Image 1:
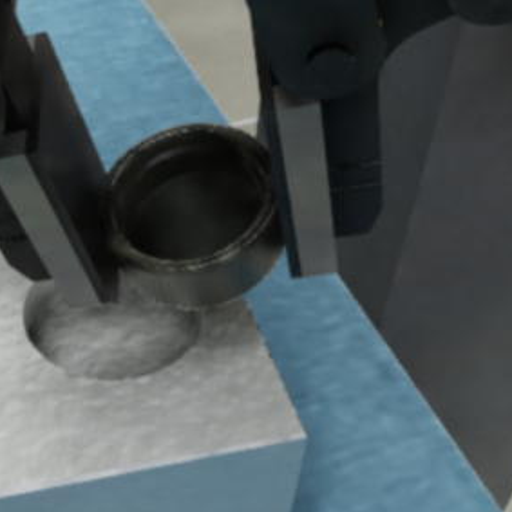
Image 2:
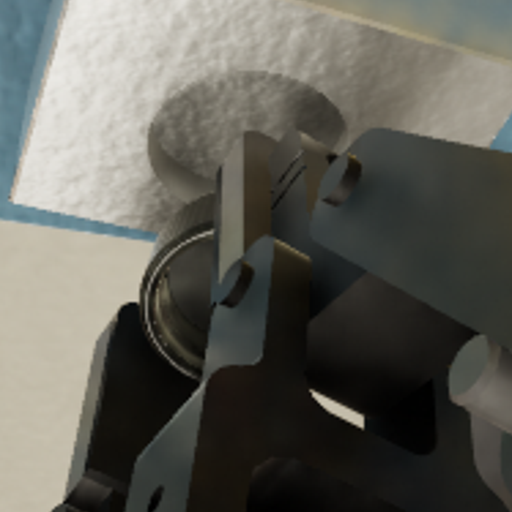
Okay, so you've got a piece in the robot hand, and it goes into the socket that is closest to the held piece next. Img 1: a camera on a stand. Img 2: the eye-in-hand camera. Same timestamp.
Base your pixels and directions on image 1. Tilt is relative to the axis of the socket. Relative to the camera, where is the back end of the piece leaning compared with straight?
Toward the camera
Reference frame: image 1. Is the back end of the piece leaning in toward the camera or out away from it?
toward
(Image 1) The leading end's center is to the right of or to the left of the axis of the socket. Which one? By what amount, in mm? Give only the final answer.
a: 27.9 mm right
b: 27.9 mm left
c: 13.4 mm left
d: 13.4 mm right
d
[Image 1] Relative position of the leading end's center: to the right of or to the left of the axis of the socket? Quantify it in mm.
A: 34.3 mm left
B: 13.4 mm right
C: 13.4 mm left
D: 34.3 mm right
B
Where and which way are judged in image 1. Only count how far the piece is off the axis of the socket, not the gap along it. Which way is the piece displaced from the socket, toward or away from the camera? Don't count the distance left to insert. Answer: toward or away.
away
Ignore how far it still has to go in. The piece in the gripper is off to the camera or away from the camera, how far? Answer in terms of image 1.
Away from the camera, 8.1 mm.
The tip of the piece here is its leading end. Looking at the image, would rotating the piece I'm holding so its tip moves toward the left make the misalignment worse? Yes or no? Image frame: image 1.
No
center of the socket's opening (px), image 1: (113, 309)
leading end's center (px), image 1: (201, 238)
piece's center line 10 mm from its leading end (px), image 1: (189, 200)
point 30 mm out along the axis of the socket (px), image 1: (110, 157)
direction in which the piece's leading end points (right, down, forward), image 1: [0.25, 0.54, 0.81]
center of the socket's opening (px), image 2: (249, 149)
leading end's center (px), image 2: (244, 266)
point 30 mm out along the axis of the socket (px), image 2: (251, 315)
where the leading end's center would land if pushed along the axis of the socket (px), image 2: (244, 225)
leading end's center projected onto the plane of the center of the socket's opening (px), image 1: (198, 275)
